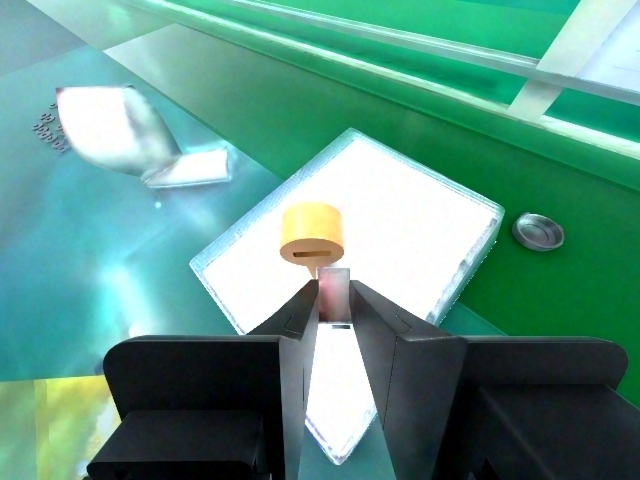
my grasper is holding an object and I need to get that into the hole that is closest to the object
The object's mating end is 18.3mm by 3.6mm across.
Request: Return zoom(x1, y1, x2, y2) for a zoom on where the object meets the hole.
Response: zoom(250, 180, 390, 320)
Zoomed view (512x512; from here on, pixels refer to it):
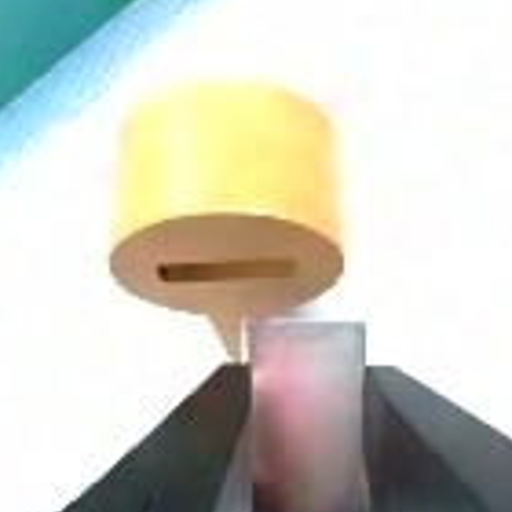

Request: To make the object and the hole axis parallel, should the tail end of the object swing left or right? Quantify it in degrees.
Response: Right, 1°

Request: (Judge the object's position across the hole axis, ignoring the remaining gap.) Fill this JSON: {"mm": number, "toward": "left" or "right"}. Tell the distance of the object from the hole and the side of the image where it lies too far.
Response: {"mm": 11, "toward": "right"}

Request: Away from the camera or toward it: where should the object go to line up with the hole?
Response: Toward it

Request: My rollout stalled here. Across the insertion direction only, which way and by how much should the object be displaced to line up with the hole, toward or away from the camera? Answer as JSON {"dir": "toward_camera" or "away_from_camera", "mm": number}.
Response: {"dir": "toward_camera", "mm": 3}

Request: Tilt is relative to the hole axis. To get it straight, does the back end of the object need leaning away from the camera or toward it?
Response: Toward the camera

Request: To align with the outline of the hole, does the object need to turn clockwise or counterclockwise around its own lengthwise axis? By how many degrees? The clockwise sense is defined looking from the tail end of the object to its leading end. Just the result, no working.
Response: Counterclockwise, 5°

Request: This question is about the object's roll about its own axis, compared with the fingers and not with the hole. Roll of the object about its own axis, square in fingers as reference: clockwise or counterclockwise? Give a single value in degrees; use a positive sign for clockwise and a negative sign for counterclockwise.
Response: -2
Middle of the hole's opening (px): (227, 271)
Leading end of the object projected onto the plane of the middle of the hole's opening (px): (300, 277)
